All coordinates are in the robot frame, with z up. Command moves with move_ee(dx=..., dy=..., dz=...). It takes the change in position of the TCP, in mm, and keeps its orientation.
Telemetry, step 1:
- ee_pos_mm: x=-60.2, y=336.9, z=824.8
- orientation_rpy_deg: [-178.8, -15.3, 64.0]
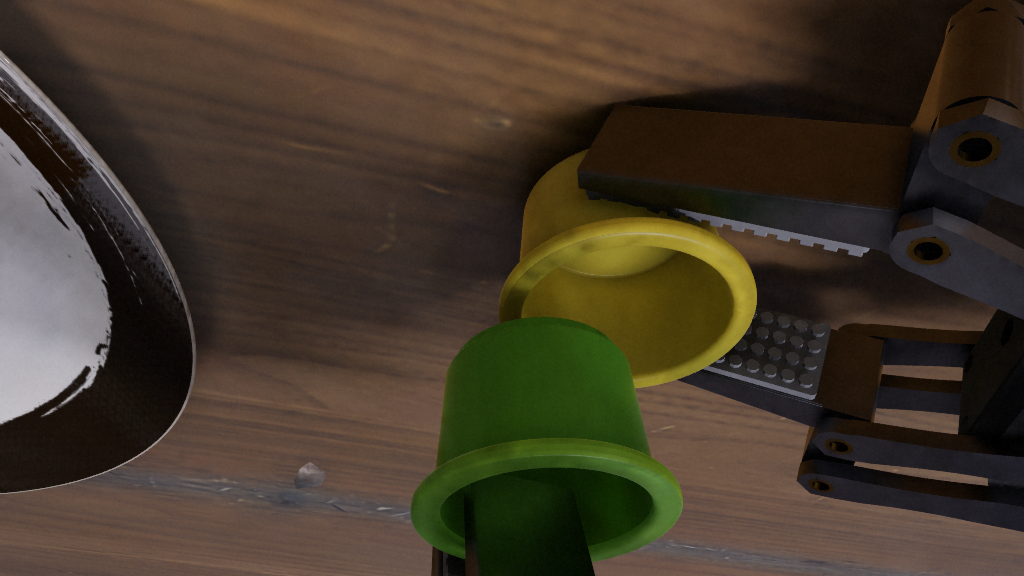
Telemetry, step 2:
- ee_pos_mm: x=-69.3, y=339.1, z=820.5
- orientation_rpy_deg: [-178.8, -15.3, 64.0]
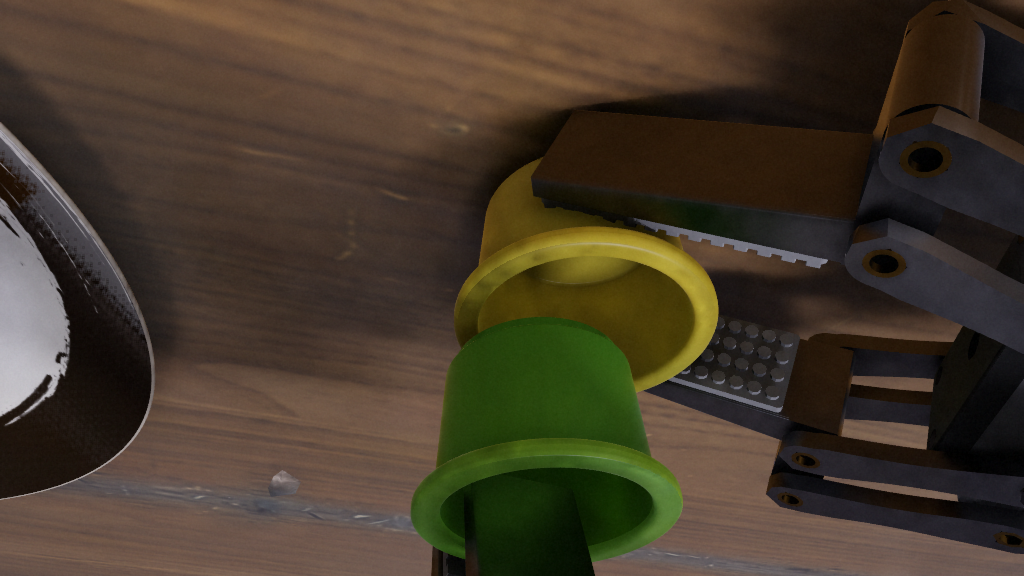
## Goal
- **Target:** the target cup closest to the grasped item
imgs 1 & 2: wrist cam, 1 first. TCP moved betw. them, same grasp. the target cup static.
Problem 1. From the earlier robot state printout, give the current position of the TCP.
x=-69.3, y=339.1, z=820.5

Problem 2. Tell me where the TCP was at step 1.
x=-60.2, y=336.9, z=824.8

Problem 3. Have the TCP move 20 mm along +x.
move_ee(dx=20.0, dy=0.0, dz=0.0)

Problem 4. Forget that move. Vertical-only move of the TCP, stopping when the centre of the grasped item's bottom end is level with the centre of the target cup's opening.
move_ee(dx=0.0, dy=0.0, dz=-1.8)
